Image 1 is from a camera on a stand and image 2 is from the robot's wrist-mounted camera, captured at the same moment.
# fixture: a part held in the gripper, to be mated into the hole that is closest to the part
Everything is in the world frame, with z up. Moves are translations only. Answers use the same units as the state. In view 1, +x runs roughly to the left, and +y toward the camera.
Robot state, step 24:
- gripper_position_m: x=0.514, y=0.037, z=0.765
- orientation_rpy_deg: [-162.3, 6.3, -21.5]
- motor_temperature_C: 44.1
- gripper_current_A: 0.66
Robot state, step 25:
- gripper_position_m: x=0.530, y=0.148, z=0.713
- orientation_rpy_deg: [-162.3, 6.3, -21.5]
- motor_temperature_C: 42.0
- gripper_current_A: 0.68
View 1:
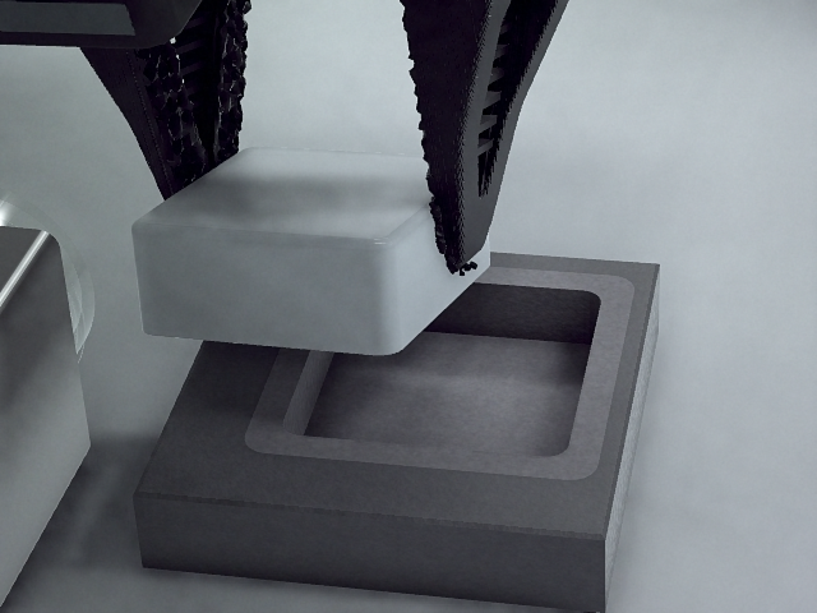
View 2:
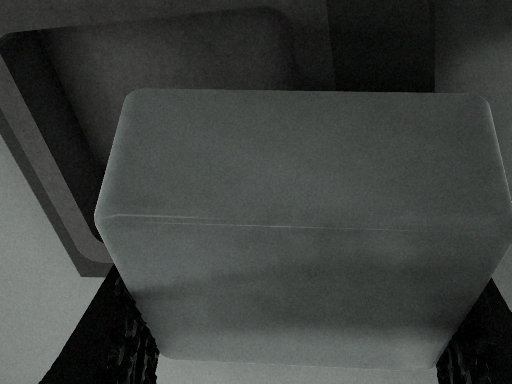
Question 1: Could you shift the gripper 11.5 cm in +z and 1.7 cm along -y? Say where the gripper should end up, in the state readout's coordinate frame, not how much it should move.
x=0.530, y=0.131, z=0.828
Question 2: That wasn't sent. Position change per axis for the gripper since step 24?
x=0.016, y=0.111, z=-0.052
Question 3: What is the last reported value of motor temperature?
42.0 C
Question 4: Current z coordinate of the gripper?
0.713
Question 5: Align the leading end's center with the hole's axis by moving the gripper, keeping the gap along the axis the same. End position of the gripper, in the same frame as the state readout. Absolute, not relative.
x=0.503, y=0.160, z=0.713
